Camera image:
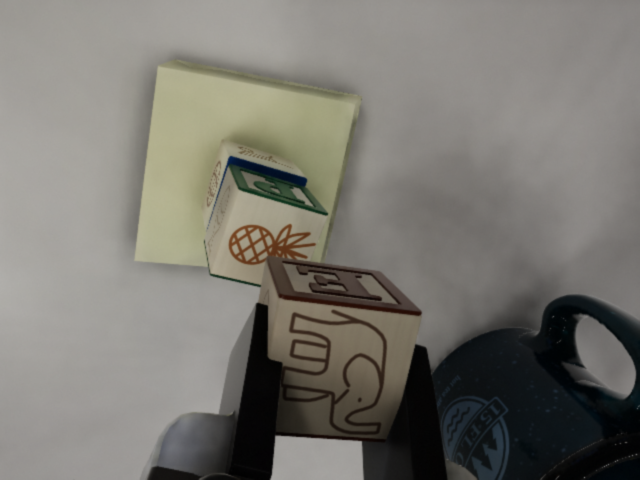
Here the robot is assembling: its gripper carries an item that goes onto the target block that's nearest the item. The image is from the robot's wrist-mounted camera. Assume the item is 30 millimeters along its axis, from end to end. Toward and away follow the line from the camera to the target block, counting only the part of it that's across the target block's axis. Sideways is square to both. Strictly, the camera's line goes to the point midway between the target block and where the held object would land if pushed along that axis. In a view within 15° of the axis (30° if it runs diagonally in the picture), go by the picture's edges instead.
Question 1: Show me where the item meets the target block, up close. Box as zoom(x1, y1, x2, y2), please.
zoom(90, 100, 430, 440)
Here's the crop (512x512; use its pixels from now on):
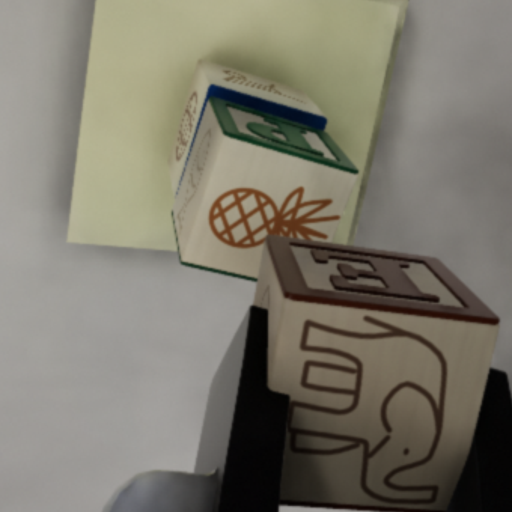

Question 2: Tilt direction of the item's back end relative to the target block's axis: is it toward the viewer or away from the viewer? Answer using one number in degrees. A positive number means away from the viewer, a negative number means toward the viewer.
-10

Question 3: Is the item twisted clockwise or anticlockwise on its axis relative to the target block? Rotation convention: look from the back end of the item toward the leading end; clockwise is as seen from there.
anticlockwise

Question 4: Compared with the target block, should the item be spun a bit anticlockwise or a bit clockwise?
clockwise

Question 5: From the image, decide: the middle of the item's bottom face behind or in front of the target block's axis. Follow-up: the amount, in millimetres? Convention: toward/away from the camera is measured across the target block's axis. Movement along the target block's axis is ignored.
behind, 6.7 mm

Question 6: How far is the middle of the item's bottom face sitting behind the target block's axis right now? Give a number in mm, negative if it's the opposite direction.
6.7
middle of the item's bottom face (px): (337, 329)
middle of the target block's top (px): (271, 218)
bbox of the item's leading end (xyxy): [235, 233, 438, 417]
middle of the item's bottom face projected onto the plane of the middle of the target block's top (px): (292, 239)
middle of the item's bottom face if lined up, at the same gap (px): (310, 304)
